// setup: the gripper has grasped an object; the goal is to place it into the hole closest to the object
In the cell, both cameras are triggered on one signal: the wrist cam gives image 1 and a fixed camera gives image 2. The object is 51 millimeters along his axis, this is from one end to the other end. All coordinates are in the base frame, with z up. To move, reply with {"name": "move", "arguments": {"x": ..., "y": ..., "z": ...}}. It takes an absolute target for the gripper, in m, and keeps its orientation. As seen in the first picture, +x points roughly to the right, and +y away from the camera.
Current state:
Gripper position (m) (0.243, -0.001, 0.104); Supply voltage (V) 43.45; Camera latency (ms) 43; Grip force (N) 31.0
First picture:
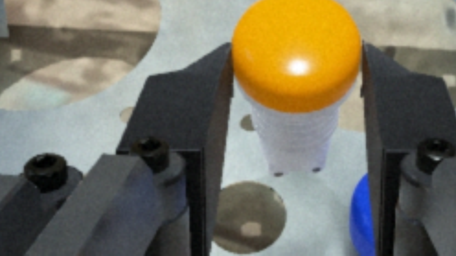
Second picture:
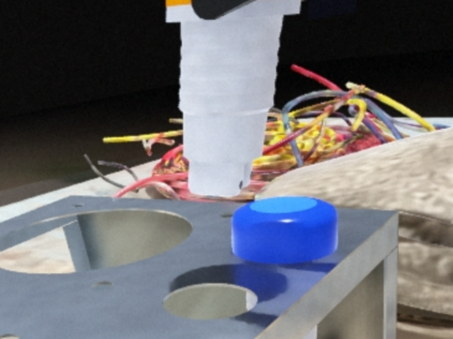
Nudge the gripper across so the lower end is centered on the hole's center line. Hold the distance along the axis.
{"name": "move", "arguments": {"x": 0.230, "y": -0.002, "z": 0.104}}
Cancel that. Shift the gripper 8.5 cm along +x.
{"name": "move", "arguments": {"x": 0.328, "y": -0.001, "z": 0.104}}
